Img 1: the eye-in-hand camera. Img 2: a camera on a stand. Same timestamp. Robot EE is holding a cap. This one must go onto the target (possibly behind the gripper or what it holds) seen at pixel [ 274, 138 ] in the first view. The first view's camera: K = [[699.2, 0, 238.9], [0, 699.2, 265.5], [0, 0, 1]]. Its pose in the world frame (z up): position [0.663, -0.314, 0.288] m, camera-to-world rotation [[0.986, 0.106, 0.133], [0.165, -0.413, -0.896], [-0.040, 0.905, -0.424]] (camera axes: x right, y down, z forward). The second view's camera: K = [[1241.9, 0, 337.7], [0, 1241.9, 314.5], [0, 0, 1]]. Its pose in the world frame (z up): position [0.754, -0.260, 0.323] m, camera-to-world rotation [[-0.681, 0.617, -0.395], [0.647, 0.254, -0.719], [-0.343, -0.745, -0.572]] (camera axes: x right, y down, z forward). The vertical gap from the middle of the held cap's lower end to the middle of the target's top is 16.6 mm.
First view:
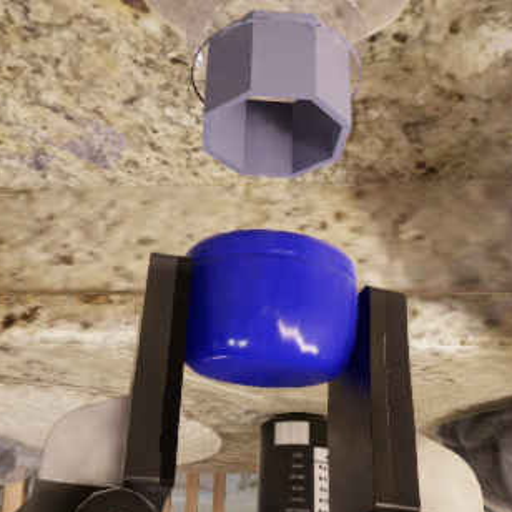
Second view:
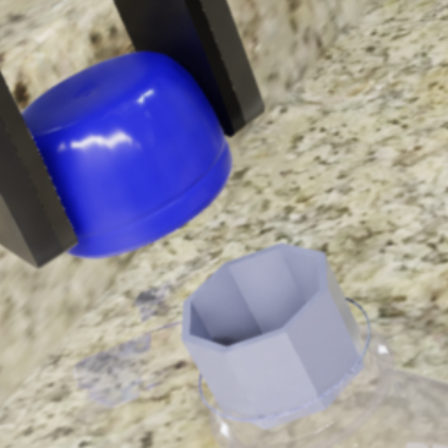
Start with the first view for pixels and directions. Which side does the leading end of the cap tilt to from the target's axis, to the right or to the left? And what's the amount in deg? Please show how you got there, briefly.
Leading end at (269, 262)
20 mm back along its center line: (262, 371)
If it were straight, that would be at (266, 369)
The difference has a component of 4.5 px to the left
At about 5.87 px/mm, that's 4.5 / 5.87 = 0.8 mm
Its tail end leans asin(0.8 / 20) = 2° that way, so its leading end points to the right
Answer: Right, 2°

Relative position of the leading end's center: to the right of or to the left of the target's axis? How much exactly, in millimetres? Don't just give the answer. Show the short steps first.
Leading end at (269, 262), target at (274, 138)
Gap along the axis ≈ 16.6 mm
Pushed straight on, it lands at (271, 184)
Its miss has a component of 2.0 px to the left
Scale that way ≈ 5.5 px/mm
Offset = 2.0 / 5.5 = 0.4 mm
Answer: Left, 0.4 mm

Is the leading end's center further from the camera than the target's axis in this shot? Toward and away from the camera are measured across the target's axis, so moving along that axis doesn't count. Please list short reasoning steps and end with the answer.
The first view: leading end at (269, 262), target at (274, 138)
The second view: leading end at (147, 203), target at (253, 295)
Let g be the gap along the axis, d the offset away from the first view's camera, and s the offset to the right in the first view
s ≈ -0.4 mm
In the first view it looks 22.1 mm out along the axis: 0.81 g + 0.58 d = 22.1
In the second view it looks -8.5 mm across the axis (right is positive): -0.59 d - 0.81 s = -8.5
Solving: g = 16.6 mm, d = 15.0 mm
Answer: Yes

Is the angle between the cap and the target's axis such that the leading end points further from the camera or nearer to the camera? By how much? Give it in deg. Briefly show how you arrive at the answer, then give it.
If it were straight, the cap would be seen about 65° from end-on
It's seen about 69° from end-on
Its tail end leans 69 - 65 = 4° further from the camera, so its leading end points nearer to the camera
Answer: Nearer, 4°
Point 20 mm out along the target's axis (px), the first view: (271, 241)
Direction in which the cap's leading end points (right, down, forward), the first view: [0.08, -0.93, 0.36]
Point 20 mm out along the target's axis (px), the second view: (202, 194)
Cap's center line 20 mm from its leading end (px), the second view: (87, 94)
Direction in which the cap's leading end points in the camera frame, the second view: [0.37, 0.78, 0.51]
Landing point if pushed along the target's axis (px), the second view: (190, 283)
